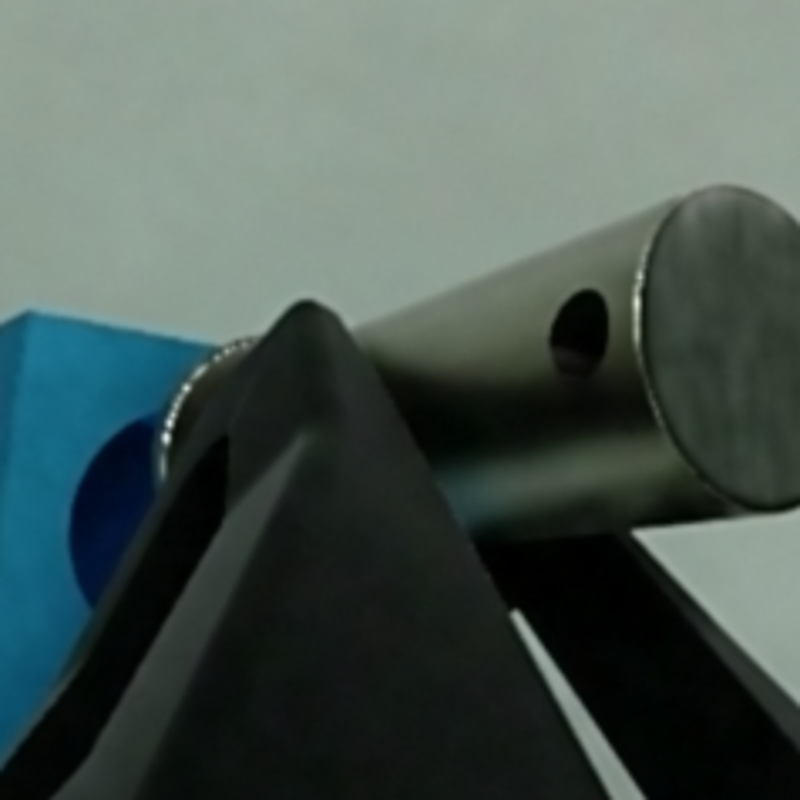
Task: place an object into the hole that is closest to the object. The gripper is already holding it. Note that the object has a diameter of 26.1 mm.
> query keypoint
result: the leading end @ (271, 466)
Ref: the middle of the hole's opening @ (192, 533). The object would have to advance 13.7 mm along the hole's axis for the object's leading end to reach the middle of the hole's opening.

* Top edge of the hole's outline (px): (206, 407)
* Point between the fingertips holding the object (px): (376, 410)
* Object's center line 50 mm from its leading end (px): (600, 385)
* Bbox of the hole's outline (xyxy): [69, 407, 306, 659]
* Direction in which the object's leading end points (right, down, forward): [-0.50, 0.13, 0.85]
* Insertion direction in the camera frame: [-0.47, 0.01, 0.88]
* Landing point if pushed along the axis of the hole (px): (222, 464)
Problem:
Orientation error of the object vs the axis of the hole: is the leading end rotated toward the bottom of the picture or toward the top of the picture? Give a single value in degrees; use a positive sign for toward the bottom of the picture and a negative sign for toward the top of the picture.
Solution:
7.2
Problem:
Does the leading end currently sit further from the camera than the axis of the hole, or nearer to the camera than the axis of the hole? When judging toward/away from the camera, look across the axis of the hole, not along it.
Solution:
Further
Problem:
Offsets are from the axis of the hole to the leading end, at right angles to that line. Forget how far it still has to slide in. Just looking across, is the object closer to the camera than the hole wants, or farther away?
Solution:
farther away
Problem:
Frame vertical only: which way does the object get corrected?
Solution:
Toward the bottom
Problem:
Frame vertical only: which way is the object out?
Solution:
Toward the top
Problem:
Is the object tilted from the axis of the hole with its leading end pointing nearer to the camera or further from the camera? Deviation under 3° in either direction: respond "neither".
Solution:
neither
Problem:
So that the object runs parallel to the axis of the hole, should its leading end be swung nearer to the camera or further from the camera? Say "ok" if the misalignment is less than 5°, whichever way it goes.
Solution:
ok
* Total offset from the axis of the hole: 8.4 mm
